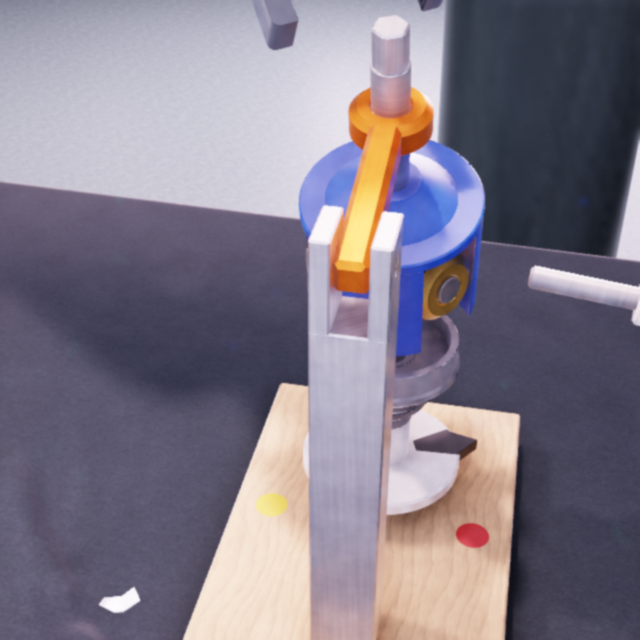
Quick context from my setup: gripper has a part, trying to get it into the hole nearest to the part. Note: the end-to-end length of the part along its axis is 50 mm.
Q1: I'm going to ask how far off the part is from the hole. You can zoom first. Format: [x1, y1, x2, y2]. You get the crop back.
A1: [260, 70, 640, 450]
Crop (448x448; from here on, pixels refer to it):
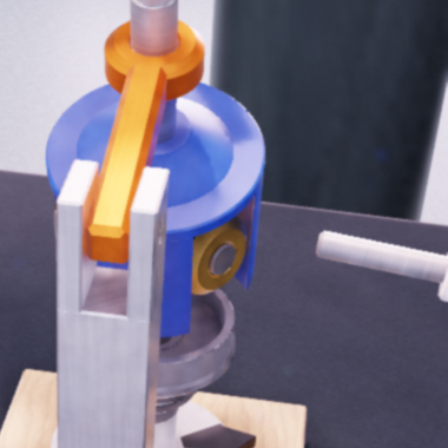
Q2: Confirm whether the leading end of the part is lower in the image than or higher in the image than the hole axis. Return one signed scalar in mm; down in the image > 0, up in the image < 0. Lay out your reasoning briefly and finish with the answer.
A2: Leading end at (317, 243), hole at (161, 228)
Gap along the axis ≈ 35.1 mm
Pushed straight in, it lands at (161, 225)
Its miss has a component of 3.0 px up in the image
Scale that way ≈ 4.4 px/mm
Offset = 3.0 / 4.4 = 0.7 mm
Answer: -0.7
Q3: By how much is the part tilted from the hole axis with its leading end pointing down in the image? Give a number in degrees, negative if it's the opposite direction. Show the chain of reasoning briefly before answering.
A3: Leading end at (317, 243)
20 mm back along its center line: (408, 262)
If it were straight, that would be at (409, 253)
The difference has a component of 8.5 px down in the image
At about 4.56 px/mm, that's 8.5 / 4.56 = 1.9 mm
Its tail end leans asin(1.9 / 20) = 5° that way, so its leading end points up in the image
Answer: -5
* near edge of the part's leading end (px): (317, 243)
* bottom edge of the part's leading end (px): (314, 256)
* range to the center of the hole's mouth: 27.3 cm
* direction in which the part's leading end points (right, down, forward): [-0.96, -0.22, 0.18]
